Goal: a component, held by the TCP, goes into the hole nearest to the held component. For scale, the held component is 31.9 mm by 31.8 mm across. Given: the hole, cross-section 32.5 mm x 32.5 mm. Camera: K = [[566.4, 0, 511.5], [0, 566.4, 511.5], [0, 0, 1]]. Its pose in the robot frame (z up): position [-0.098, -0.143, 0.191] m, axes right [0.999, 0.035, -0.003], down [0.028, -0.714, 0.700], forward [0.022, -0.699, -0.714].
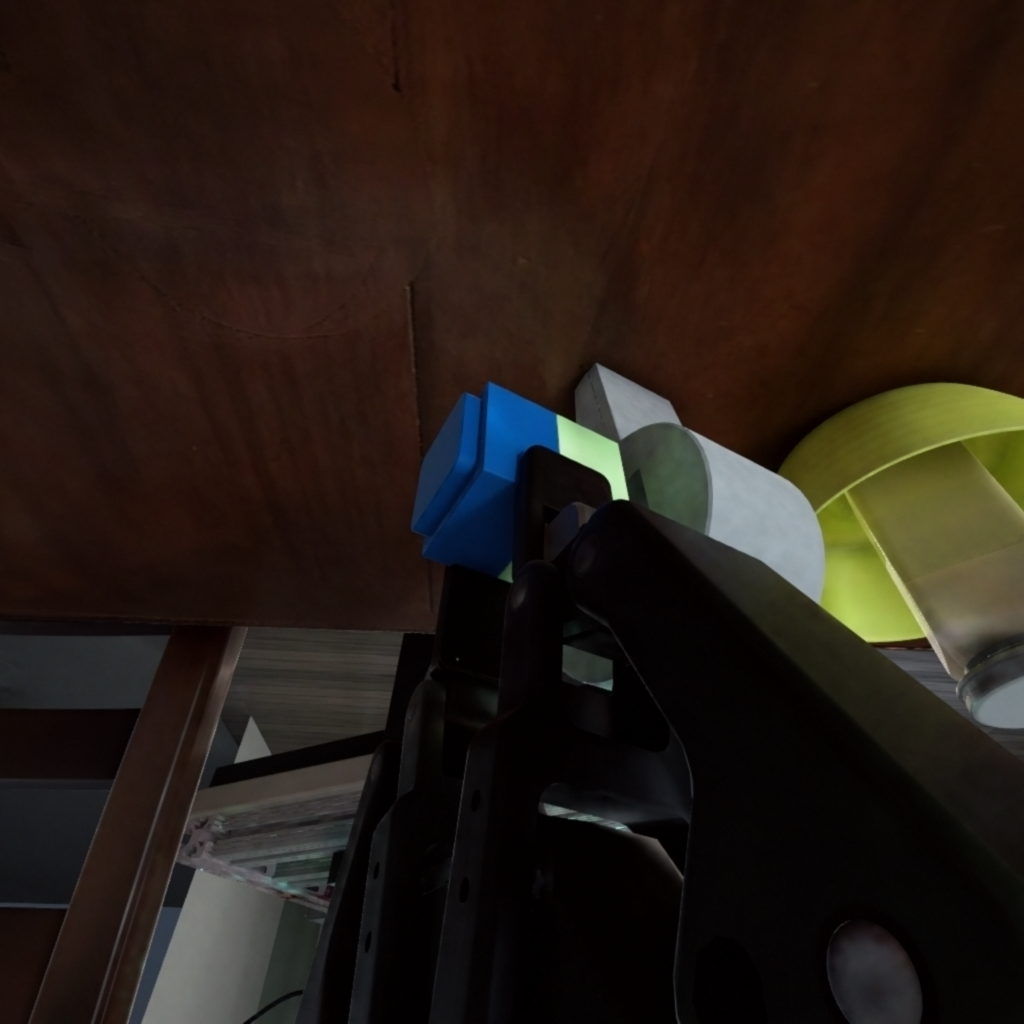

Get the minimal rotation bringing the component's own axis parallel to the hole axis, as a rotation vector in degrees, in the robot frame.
[0, 0, 1]
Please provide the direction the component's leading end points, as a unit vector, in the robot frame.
[0.89, -0.46, -0.01]
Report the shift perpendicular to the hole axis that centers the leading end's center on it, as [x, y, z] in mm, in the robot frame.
[-2.0, -3.9, 0.1]
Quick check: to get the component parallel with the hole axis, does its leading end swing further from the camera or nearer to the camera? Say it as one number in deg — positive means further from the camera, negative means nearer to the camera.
-1
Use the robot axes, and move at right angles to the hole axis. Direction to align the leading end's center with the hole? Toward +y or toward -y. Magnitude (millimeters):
-y, 3.9 mm
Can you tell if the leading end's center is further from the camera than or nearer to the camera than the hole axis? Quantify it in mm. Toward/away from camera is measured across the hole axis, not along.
nearer, 2.8 mm
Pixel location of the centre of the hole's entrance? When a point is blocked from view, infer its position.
(611, 546)
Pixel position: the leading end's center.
(588, 523)
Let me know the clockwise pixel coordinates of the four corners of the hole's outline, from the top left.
(639, 467), (661, 557), (583, 626), (574, 538)
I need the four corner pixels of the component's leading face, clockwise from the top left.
(618, 442), (635, 532), (558, 604), (553, 515)
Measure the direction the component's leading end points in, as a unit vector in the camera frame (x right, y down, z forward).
[0.87, 0.34, 0.35]
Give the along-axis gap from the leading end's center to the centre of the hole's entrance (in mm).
10.5 mm
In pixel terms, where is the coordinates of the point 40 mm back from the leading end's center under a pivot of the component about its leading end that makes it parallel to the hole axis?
(448, 465)
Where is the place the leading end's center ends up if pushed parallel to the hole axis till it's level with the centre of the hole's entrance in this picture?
(621, 536)
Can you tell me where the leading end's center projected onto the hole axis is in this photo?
(579, 533)
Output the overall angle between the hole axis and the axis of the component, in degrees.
1°
